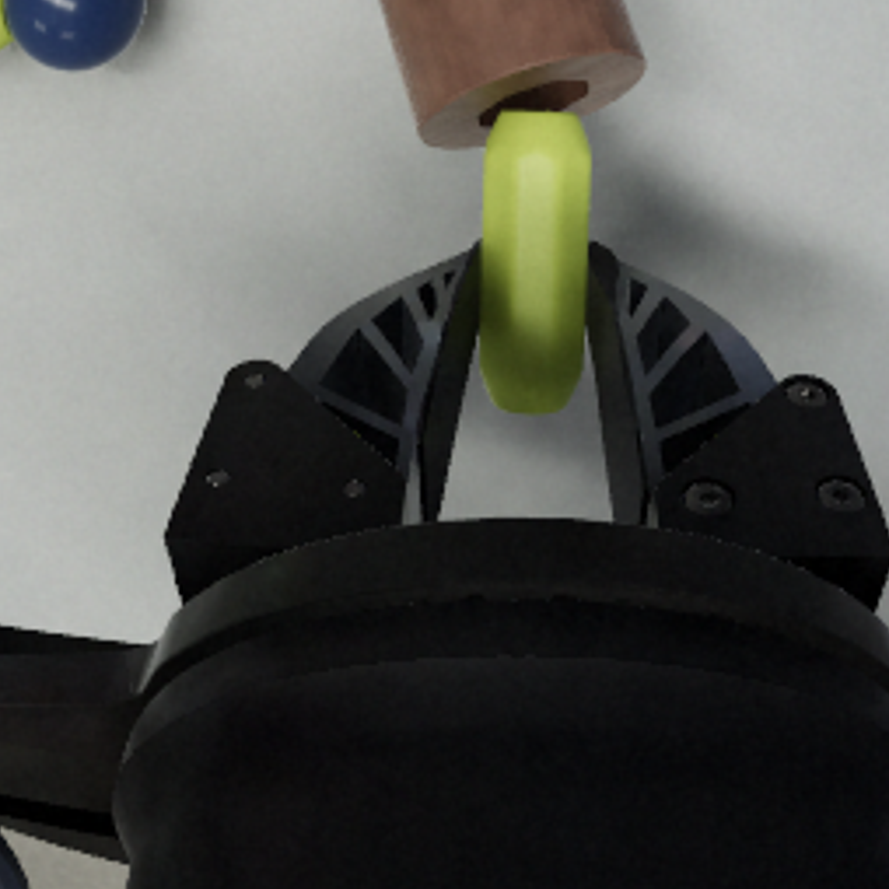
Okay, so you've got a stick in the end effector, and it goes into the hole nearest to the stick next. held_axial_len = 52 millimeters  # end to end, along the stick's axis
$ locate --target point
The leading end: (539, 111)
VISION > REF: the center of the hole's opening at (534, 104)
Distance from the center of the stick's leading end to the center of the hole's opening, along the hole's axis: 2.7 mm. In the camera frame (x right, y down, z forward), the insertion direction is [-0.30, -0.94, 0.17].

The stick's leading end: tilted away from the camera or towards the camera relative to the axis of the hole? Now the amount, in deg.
towards, 16°
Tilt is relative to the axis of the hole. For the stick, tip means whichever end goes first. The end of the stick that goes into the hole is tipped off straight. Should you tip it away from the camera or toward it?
away
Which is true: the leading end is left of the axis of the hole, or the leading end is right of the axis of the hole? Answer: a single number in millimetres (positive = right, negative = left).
0.5
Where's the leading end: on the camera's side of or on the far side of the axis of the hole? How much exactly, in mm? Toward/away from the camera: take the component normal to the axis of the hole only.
Can't tell exactly from this view: somewhere between 11.0 mm to the camera's side and 1.0 mm to the camera's side. A closer look or another angle would help.
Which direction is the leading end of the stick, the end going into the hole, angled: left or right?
right
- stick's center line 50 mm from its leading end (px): (530, 394)
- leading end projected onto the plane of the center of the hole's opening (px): (534, 97)
